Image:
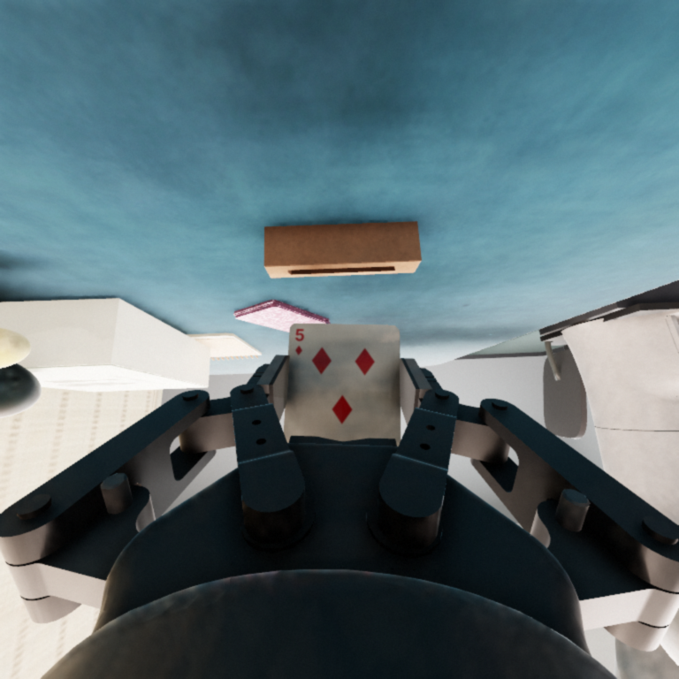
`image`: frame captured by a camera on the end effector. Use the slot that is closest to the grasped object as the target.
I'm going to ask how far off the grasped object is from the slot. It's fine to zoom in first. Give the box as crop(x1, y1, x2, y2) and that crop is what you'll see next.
crop(220, 240, 460, 480)
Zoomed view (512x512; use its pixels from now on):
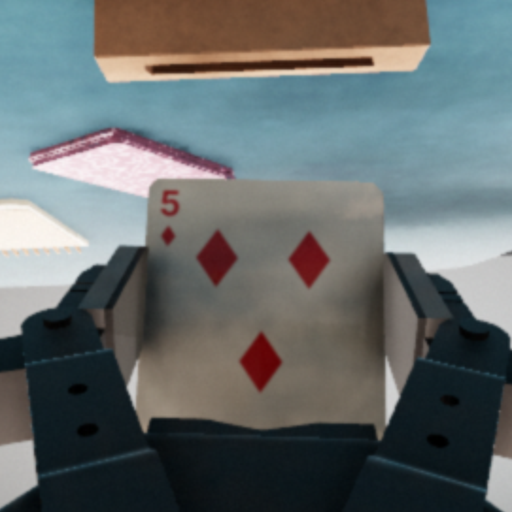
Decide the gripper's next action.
Tilt the grasped object's tail end 4° to the right, pivoting on its leading end. Move the grasped object 1.6 mm toward the viewer. Then push it straight in.
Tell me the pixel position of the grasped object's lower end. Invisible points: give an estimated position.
(267, 181)
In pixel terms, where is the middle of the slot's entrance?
(260, 65)
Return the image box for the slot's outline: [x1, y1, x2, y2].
[143, 57, 373, 74]
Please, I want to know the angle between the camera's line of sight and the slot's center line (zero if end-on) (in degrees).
65°
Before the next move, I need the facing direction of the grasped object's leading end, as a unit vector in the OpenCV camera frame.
[0.03, -0.98, 0.20]
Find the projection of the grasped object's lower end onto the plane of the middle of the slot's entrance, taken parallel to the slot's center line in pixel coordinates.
(261, 68)
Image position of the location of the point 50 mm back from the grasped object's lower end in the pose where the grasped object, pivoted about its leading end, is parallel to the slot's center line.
(277, 388)
